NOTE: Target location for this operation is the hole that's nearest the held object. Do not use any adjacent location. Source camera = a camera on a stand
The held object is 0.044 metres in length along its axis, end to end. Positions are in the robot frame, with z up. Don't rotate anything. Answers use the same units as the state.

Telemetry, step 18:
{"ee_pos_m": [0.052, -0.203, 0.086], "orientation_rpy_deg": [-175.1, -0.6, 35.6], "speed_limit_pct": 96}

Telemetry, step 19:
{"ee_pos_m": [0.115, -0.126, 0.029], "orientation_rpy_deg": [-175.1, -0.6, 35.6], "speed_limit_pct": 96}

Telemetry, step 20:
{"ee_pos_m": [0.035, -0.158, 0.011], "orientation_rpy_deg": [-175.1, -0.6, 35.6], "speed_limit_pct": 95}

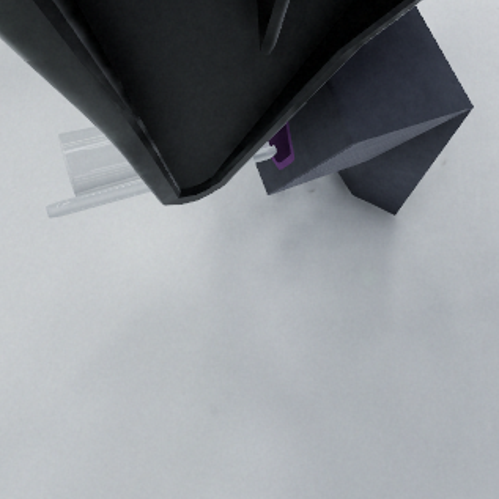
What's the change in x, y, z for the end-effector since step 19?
[-0.080, -0.032, -0.018]
